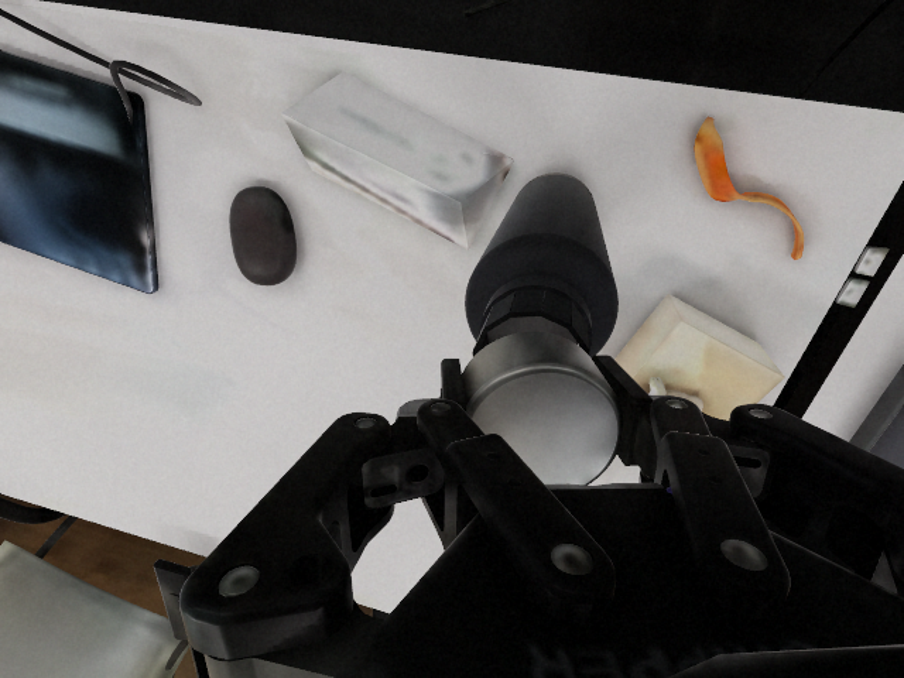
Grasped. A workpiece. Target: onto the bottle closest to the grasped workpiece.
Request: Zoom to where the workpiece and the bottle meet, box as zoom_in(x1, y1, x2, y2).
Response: zoom_in(420, 260, 640, 480)
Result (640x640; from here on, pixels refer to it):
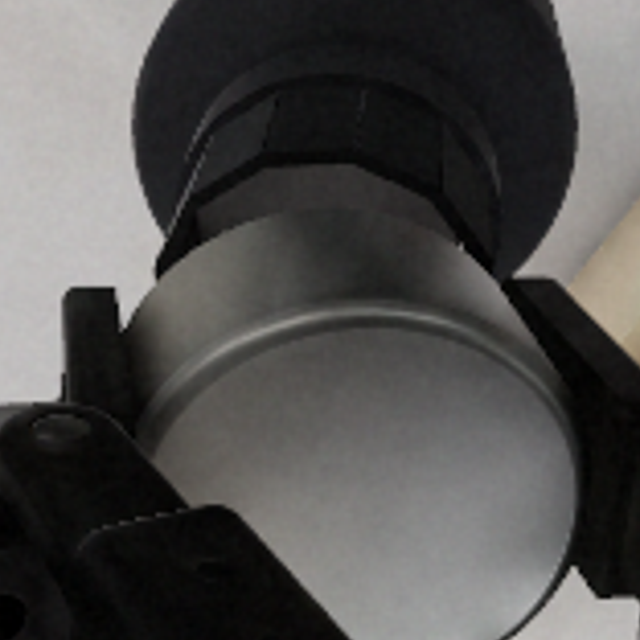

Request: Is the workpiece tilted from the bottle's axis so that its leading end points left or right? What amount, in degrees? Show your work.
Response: Leading end at (316, 401)
20 mm back along its center line: (346, 498)
If it were straight, that would be at (301, 506)
The difference has a component of 43.0 px right
At about 9.68 px/mm, that's 43.0 / 9.68 = 4.4 mm
Its tail end leans asin(4.4 / 20) = 13° that way, so its leading end points left
Answer: 13 degrees left

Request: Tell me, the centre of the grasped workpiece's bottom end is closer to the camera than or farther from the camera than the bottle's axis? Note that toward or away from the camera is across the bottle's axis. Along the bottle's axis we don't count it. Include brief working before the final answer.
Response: Leading end at (316, 401), bottle at (320, 304)
Gap along the axis ≈ 16.8 mm
Pushed straight on, it lands at (325, 329)
Its miss has a component of 24.6 px farther from the camera
Scale that way ≈ 6.7 px/mm
Offset = 24.6 / 6.7 = 3.7 mm
Answer: Farther
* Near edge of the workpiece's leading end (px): (339, 206)
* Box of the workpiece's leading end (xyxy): [105, 206, 527, 573]
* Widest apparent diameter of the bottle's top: 345 px
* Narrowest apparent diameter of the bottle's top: 291 px
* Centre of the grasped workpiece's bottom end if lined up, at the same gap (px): (310, 374)
